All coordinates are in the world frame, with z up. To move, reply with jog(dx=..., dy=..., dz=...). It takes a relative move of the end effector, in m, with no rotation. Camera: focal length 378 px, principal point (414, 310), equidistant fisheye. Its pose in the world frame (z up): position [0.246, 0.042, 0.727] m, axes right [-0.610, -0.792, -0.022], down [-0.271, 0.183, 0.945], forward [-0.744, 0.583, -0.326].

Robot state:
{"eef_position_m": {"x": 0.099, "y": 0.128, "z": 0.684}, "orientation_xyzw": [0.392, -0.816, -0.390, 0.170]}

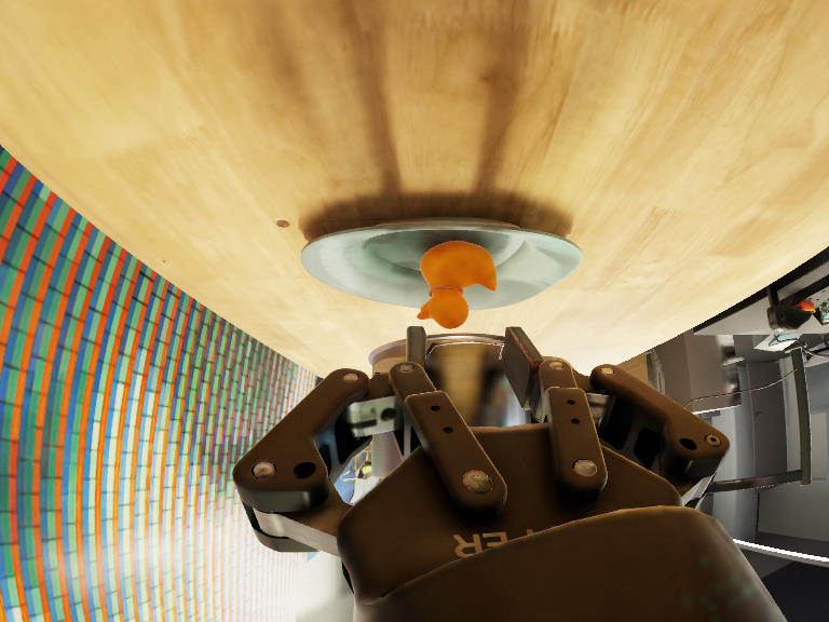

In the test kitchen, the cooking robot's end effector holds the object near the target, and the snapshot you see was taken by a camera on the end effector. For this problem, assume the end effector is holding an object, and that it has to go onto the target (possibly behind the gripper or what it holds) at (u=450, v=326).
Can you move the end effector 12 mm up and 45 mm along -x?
jog(dx=-0.045, dy=0.000, dz=0.012)
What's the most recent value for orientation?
[0.392, -0.816, -0.390, 0.170]
